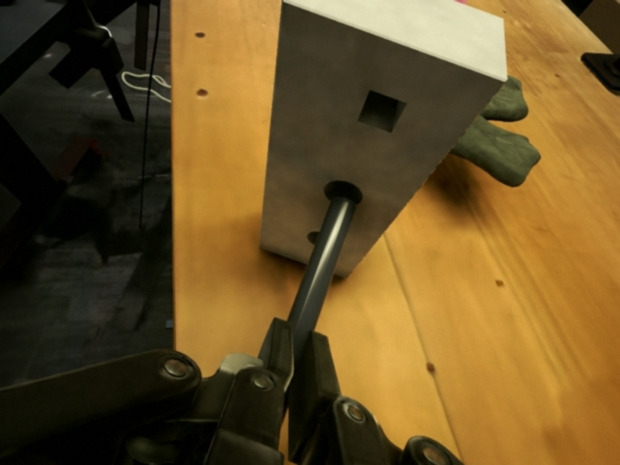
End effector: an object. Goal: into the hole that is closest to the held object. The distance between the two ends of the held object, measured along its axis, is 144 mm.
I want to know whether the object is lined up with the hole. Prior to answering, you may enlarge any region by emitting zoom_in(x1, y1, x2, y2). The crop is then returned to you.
zoom_in(270, 170, 410, 310)
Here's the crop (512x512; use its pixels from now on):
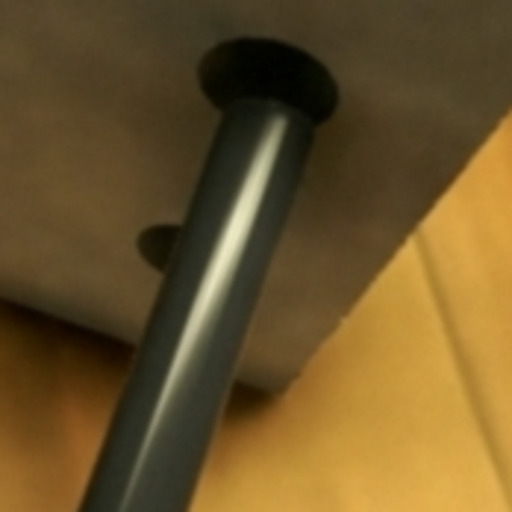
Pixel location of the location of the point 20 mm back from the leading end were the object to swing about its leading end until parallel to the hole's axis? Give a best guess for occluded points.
[233, 253]
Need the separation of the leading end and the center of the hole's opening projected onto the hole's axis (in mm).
3
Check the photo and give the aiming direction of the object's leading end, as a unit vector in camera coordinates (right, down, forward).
[0.33, -0.90, 0.28]
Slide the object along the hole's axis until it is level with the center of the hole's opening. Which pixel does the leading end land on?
[279, 94]
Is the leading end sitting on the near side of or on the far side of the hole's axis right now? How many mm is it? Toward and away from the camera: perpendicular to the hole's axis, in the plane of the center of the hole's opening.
1 mm to the far side
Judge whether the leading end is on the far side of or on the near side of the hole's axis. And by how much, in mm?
1 mm to the far side
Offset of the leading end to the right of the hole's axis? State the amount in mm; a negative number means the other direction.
2
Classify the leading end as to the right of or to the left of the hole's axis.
right
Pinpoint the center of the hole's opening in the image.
[267, 87]
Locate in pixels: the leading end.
[274, 113]
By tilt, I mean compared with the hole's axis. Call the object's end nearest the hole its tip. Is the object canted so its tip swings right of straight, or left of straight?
Right
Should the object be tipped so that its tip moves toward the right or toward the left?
Its tip should move toward the left.
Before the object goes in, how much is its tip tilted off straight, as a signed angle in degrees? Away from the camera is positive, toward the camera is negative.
-13.8°
